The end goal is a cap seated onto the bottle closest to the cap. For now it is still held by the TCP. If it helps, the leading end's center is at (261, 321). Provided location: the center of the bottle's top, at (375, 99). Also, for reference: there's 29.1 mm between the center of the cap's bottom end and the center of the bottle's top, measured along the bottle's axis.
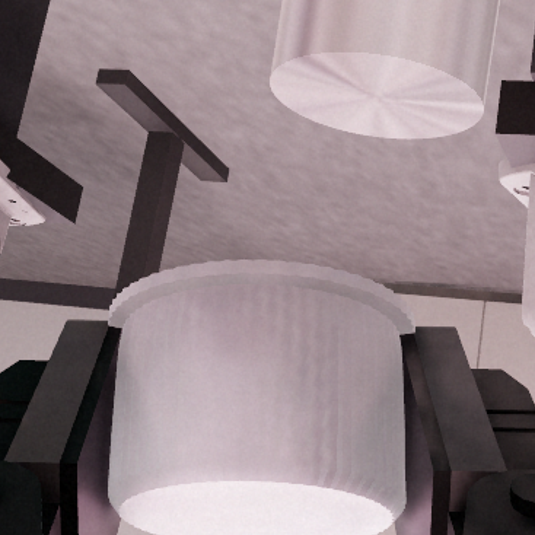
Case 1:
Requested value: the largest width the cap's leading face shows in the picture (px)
304 px

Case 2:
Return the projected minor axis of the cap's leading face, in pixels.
113 px

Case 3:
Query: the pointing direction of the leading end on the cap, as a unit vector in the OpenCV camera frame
[0.03, -0.87, 0.50]

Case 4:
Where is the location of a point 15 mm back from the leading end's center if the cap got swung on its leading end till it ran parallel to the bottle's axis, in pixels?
(238, 454)

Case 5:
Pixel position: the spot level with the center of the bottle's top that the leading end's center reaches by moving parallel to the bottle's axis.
(301, 87)

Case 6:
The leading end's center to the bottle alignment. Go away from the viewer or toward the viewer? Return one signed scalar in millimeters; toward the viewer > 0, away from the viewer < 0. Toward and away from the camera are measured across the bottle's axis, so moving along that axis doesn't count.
-0.2

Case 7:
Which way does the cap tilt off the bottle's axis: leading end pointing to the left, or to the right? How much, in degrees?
left, 8 degrees

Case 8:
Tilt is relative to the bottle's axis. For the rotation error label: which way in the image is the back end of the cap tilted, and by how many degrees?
Right, 8°

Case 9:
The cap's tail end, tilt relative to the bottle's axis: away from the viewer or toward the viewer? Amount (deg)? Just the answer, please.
toward, 10 degrees

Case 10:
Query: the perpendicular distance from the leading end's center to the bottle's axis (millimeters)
9.0 mm
